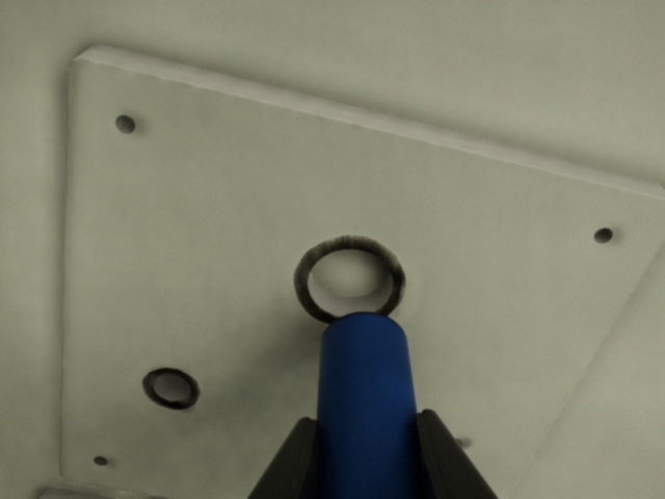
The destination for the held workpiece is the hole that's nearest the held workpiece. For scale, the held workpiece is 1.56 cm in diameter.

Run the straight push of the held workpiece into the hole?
Not yet. Move the held workpiece 2 mm left and 2 mm to the near side. Then guide it straight in.

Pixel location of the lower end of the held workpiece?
[363, 345]

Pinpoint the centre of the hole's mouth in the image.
[350, 285]

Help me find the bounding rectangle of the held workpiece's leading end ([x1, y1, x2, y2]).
[320, 309, 407, 378]

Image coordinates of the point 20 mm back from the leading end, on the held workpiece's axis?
[367, 428]

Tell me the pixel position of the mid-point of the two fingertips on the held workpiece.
[375, 451]

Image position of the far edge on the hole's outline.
[350, 320]

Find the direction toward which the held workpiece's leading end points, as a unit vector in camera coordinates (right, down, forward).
[0.01, -0.51, 0.86]

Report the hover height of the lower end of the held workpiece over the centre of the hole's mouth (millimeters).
16

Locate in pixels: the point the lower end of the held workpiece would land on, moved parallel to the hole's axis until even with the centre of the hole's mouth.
[362, 291]

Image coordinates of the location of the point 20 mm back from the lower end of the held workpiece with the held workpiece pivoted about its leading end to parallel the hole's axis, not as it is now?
[366, 430]
